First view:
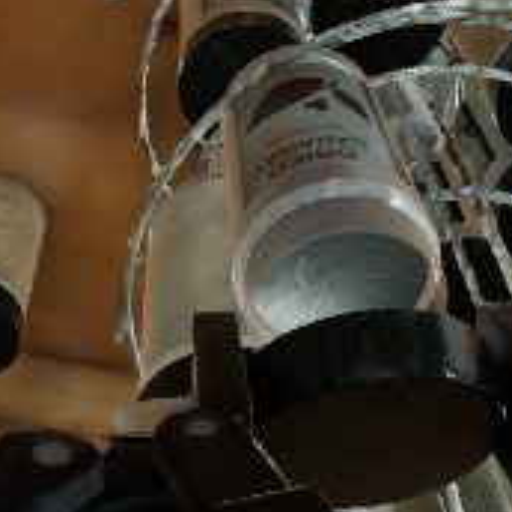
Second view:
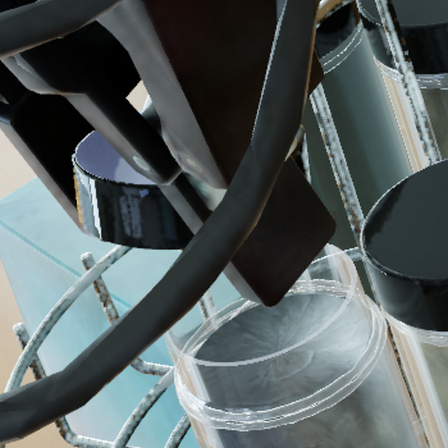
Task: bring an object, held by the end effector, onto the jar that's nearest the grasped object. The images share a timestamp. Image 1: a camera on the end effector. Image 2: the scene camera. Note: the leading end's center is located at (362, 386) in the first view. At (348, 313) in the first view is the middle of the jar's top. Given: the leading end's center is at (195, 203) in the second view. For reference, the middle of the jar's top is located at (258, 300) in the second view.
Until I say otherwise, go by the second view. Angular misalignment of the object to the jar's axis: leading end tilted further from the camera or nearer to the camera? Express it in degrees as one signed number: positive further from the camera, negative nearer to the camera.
-9

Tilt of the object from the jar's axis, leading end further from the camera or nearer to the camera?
Nearer

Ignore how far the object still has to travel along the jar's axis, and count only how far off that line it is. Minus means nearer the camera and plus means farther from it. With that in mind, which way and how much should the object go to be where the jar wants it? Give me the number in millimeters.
+5.4 mm

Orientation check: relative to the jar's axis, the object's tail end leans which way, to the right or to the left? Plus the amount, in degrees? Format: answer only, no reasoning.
Right, 13°

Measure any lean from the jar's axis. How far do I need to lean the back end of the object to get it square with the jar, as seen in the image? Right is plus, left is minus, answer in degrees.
-13°

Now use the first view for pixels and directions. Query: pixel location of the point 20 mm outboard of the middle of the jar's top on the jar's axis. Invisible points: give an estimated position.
(363, 381)

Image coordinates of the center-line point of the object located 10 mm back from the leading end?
(370, 438)

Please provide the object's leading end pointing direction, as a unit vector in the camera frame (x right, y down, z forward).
[-0.01, -0.61, 0.79]

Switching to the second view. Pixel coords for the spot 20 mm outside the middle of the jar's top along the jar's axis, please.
(228, 219)

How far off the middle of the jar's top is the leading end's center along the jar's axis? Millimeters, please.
29.1 mm

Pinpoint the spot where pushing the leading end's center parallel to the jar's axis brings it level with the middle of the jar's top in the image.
(241, 323)

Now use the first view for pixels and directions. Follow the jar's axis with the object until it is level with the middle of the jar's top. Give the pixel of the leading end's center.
(339, 285)

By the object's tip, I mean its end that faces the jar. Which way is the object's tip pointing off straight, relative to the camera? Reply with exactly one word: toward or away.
toward

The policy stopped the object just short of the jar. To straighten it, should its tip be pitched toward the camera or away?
Its tip should be pitched away from the camera.
